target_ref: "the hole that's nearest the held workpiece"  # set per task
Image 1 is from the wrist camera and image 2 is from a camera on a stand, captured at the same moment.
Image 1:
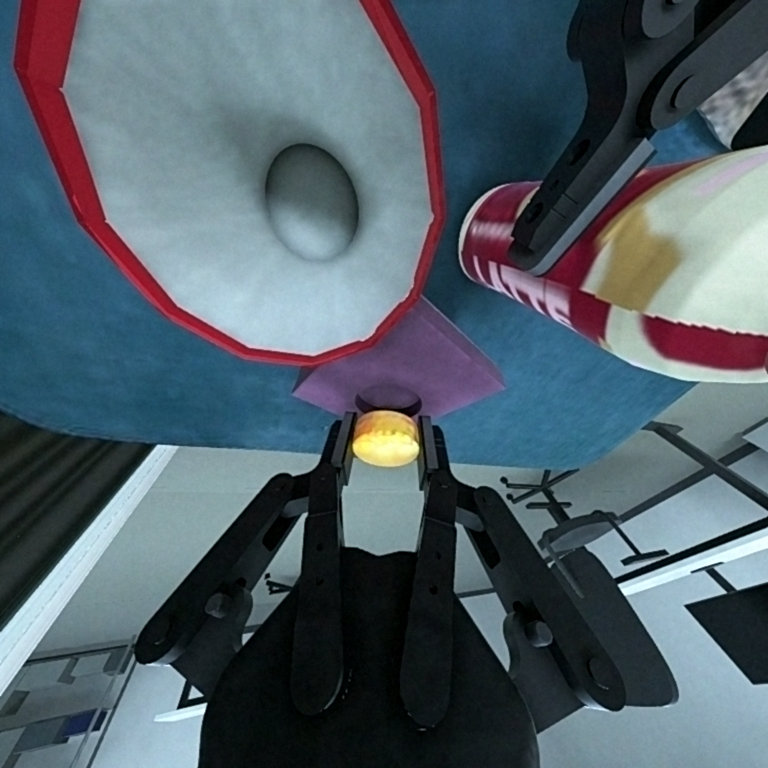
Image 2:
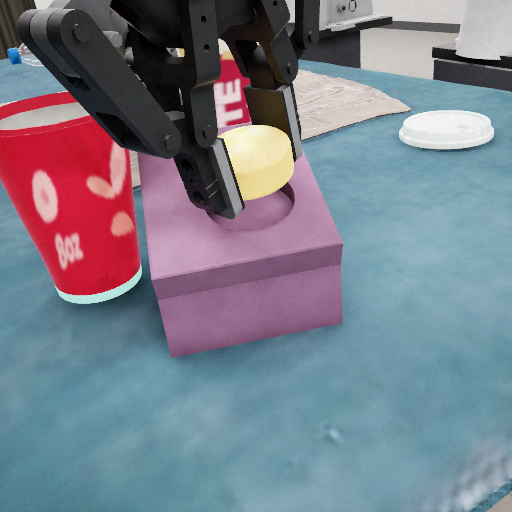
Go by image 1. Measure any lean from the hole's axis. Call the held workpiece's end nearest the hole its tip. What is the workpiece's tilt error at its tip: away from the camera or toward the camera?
The tip is off by 10° away from the camera.

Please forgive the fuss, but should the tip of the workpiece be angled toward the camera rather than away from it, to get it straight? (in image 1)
Yes

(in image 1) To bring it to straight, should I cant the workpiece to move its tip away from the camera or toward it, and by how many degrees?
Tip toward the camera, 10°

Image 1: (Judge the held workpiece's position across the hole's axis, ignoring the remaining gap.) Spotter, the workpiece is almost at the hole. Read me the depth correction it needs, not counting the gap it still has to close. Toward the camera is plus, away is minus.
+3.2 mm

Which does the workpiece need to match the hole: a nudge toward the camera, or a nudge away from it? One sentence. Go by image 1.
It needs a nudge toward the camera.

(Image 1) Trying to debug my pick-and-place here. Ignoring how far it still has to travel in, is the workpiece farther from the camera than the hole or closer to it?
Farther
